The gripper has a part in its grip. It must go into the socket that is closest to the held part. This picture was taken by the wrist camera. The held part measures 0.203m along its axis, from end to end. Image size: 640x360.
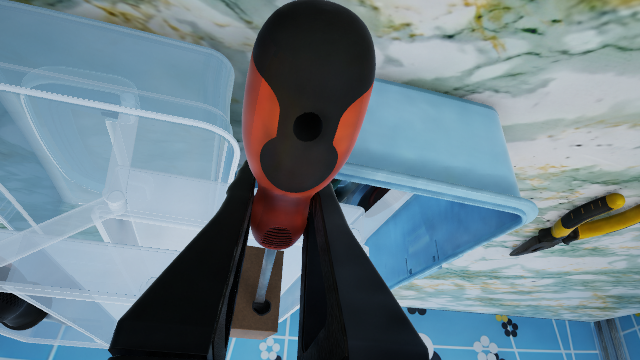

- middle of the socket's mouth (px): (261, 306)
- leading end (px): (258, 303)
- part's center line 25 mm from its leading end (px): (261, 290)
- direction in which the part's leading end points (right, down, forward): [-0.19, 0.55, 0.81]
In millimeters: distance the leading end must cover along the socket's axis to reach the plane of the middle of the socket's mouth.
Can't tell exactly when looking along the axis: roughly 0 to 18 mm. A side view would settle it.
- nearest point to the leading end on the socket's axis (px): (262, 305)
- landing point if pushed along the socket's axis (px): (257, 304)
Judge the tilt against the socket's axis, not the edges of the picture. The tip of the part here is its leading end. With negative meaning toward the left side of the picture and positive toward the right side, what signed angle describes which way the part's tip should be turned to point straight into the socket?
-8°
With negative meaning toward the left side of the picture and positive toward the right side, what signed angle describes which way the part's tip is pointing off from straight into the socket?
+8°
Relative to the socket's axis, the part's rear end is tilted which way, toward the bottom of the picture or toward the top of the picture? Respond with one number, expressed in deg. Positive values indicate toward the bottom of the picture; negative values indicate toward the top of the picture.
-7
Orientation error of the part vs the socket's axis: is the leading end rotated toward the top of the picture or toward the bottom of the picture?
down
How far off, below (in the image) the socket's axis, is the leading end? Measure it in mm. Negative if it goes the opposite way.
-0.8
